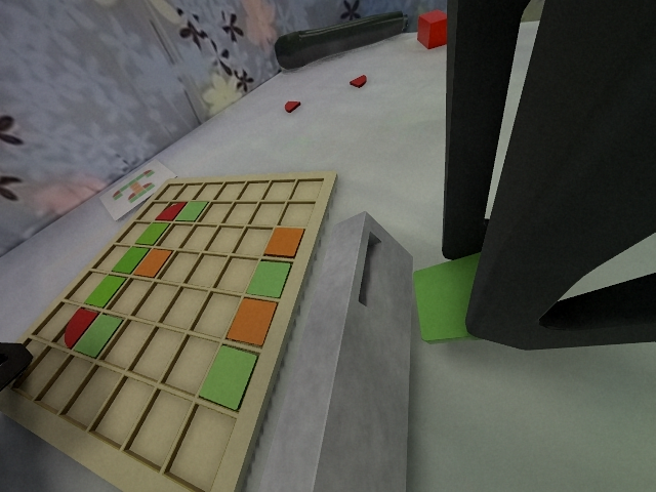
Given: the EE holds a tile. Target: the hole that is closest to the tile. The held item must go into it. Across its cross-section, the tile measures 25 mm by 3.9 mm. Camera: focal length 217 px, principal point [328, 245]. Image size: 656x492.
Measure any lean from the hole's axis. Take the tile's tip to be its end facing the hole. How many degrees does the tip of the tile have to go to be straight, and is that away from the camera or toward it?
6°, away from the camera
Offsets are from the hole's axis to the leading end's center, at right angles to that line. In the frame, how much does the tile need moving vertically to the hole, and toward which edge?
15.1 mm, toward the top edge
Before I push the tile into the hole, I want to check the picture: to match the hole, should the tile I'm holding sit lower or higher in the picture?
higher
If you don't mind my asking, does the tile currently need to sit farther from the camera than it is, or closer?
closer
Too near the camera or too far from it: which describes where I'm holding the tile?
Too far from it.
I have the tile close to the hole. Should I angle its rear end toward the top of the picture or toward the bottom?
Bottom
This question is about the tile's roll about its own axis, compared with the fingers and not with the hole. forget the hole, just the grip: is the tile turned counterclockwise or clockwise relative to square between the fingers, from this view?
counterclockwise
